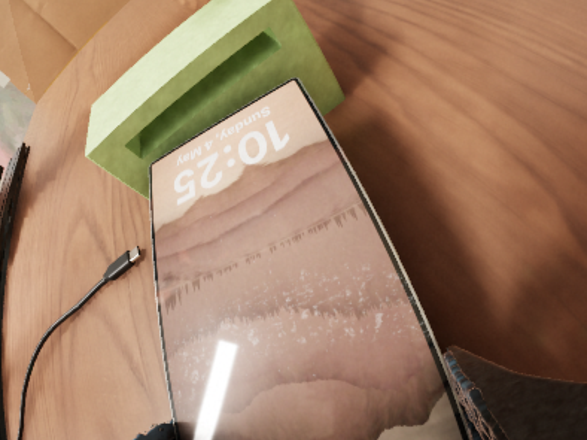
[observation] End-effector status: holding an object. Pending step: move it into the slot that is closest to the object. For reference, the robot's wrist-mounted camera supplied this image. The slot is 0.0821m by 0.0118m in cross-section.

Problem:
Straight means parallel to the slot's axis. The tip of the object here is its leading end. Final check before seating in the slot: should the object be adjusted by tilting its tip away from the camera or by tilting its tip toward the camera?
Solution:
It should be adjusted by tilting its tip 6° away from the camera.
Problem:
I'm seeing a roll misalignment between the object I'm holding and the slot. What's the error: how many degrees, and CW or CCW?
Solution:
2° CW
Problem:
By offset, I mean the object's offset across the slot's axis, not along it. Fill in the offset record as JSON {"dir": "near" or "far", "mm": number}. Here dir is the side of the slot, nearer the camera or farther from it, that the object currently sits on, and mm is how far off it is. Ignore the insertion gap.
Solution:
{"dir": "far", "mm": 13.9}
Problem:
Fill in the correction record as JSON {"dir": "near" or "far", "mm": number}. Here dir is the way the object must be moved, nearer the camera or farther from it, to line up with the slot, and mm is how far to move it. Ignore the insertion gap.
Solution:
{"dir": "near", "mm": 13.9}
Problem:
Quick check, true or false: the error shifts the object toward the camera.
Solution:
False
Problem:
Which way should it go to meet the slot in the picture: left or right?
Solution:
Left
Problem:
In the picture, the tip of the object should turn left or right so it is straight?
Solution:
left
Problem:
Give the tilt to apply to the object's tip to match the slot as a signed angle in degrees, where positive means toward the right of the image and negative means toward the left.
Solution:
-9°
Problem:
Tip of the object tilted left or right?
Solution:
Right
